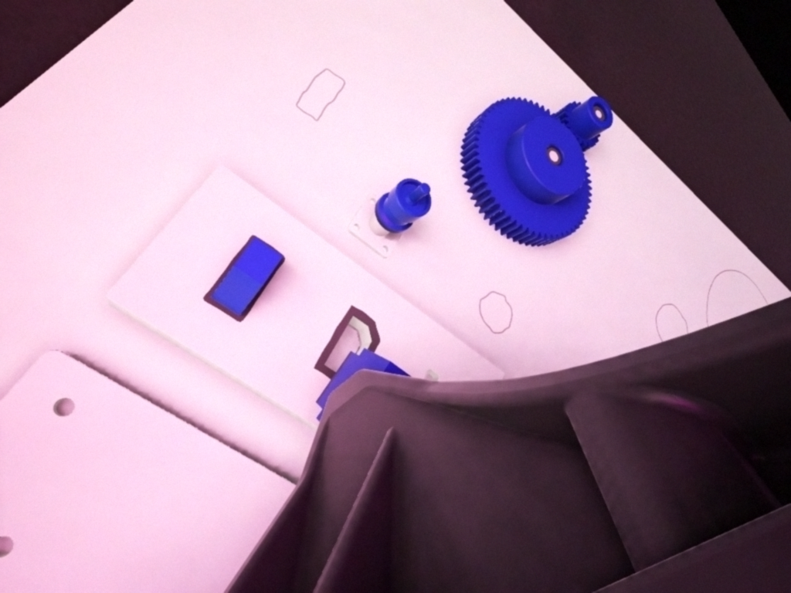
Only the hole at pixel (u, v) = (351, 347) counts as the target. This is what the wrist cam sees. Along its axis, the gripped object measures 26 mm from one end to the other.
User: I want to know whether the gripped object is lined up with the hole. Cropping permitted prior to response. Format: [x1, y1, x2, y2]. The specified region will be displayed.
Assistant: [250, 250, 470, 470]
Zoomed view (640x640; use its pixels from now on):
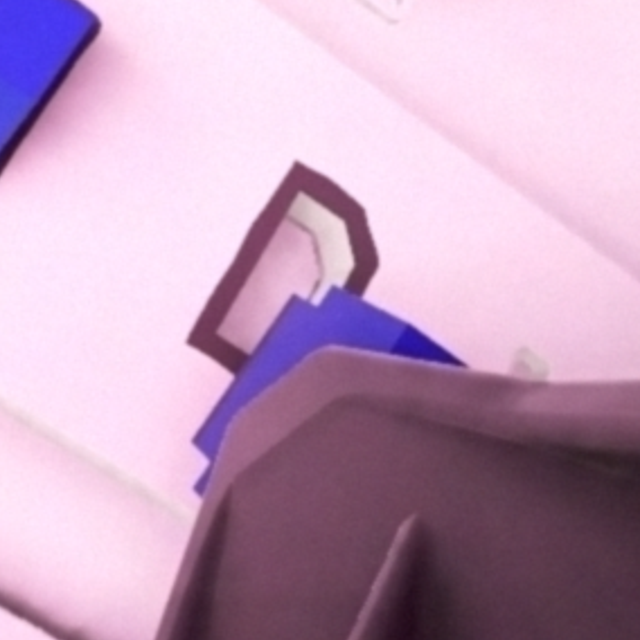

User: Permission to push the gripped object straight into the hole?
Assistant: Not yet. Tilt the gripped object's back end 17° up in the image and 5° farther from the camera, pivoting on its leading end. Shift the gripped object 9.4 mm up in the image and 9.2 mm farther from the camera. Then guide it straight in.
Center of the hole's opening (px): [296, 283]
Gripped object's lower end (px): [273, 387]
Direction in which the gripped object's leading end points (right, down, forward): [-0.43, -0.10, 0.90]
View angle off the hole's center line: 23°
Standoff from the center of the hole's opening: 10.6 mm
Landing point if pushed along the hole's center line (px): [235, 394]
